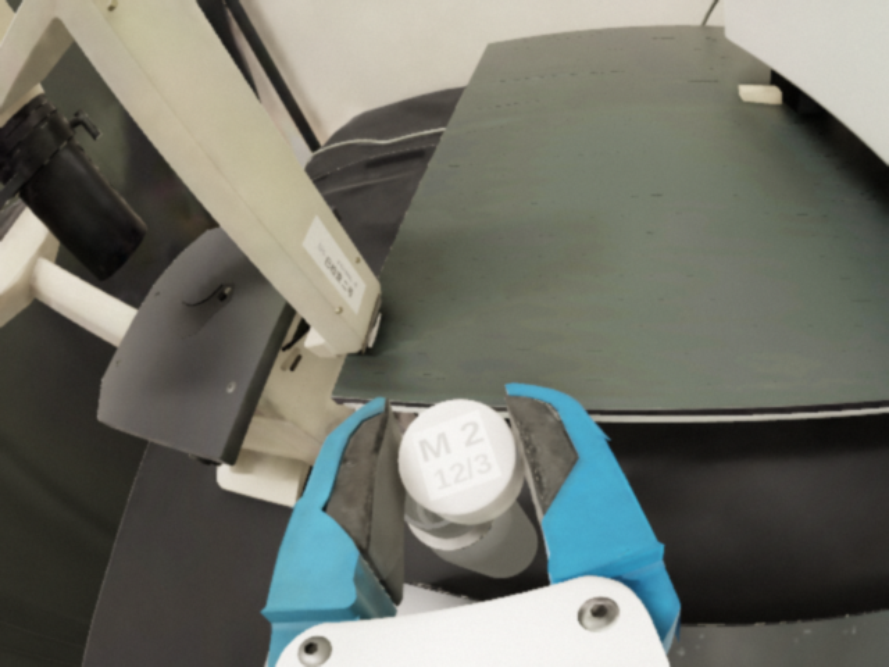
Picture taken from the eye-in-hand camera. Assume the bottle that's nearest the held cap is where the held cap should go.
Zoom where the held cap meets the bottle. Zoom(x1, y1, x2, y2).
zoom(260, 300, 590, 630)
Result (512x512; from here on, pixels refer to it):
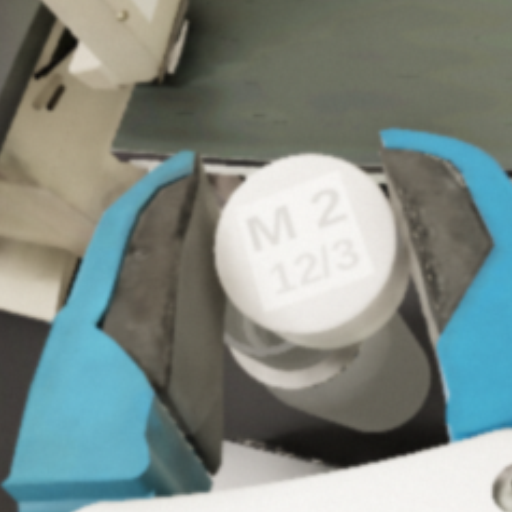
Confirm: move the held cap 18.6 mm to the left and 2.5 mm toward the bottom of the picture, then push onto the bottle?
Not yet. Swing the held cap's back end 3° to the left and 7° toward the top of the picture, pivoting on its leading end. Then make that move, and push it straight on.
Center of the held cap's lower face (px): (326, 265)
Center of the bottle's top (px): (265, 291)
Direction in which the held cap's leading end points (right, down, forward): [0.24, 0.48, 0.84]
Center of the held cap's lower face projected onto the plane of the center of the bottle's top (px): (334, 275)
